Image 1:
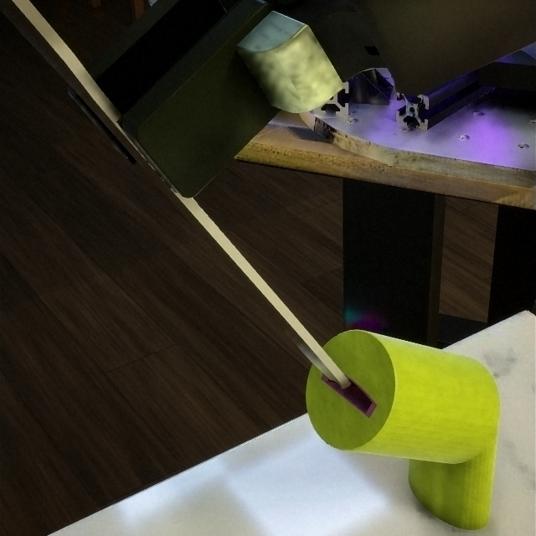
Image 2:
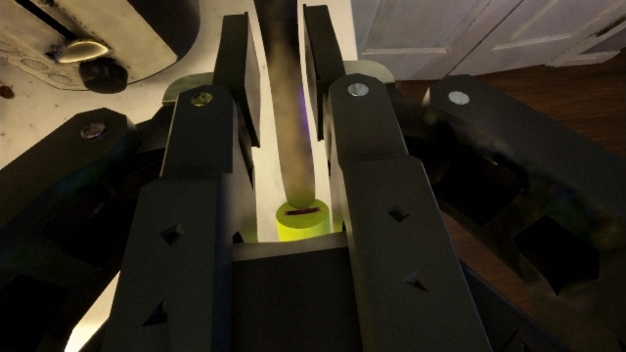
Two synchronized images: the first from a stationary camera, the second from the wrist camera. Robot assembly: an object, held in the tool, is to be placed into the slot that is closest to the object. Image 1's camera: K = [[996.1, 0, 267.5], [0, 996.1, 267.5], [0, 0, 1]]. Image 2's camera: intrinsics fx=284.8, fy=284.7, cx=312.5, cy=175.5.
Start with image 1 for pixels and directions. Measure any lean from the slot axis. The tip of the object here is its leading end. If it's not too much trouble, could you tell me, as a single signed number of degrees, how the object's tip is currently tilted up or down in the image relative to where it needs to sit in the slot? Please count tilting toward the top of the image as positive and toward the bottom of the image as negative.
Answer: -23°

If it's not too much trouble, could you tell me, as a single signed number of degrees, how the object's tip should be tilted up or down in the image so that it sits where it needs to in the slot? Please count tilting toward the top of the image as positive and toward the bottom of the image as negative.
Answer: +23°

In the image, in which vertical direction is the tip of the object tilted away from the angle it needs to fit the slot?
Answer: Down

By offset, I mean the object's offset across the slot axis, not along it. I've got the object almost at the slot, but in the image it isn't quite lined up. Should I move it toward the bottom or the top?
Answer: bottom

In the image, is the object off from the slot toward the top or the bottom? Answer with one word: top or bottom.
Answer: top

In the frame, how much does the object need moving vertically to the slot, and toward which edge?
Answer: 1.6 mm, toward the bottom edge

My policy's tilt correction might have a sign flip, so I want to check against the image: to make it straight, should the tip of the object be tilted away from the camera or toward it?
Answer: The tip should be tilted toward the camera.

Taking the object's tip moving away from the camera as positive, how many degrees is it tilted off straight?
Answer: 11°
